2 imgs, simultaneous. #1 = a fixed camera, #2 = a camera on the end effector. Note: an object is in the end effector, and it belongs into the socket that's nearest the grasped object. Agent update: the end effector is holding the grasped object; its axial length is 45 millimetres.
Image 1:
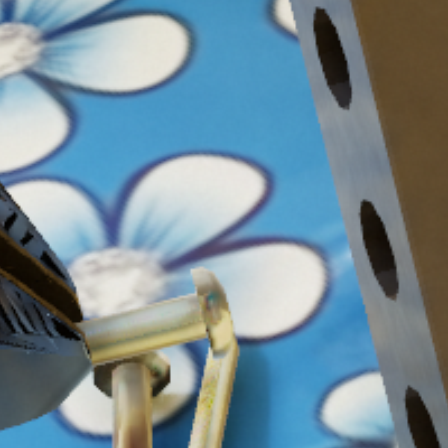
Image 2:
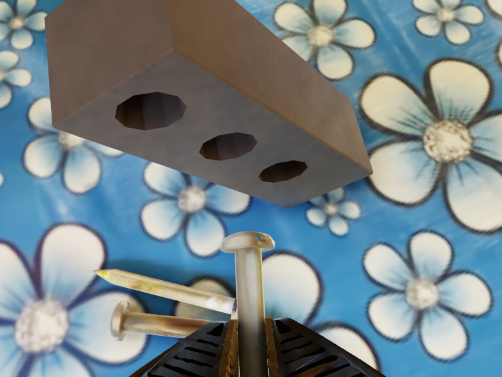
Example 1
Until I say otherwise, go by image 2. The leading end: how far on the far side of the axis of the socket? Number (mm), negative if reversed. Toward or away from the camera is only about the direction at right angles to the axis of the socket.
+2
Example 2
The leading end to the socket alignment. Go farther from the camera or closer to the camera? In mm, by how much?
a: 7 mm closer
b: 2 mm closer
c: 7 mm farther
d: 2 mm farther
b
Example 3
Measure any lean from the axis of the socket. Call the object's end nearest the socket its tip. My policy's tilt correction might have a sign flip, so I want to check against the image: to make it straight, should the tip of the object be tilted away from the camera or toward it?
The tip should be tilted away from the camera.
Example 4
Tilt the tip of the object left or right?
Left
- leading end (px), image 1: [229, 308]
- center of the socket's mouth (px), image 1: [378, 250]
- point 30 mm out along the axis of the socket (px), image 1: [149, 318]
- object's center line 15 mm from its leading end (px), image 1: [111, 338]
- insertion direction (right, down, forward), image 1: [0.94, -0.28, 0.17]
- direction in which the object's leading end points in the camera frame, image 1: [0.97, -0.25, 0.00]
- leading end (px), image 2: [247, 233]
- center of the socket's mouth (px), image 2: [228, 147]
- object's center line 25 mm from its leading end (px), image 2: [253, 356]
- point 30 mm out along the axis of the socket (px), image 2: [255, 277]
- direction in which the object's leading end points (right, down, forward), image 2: [-0.05, -0.96, 0.28]
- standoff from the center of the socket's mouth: 20 mm
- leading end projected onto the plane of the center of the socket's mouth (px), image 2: [229, 150]
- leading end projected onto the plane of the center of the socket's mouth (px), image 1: [380, 263]
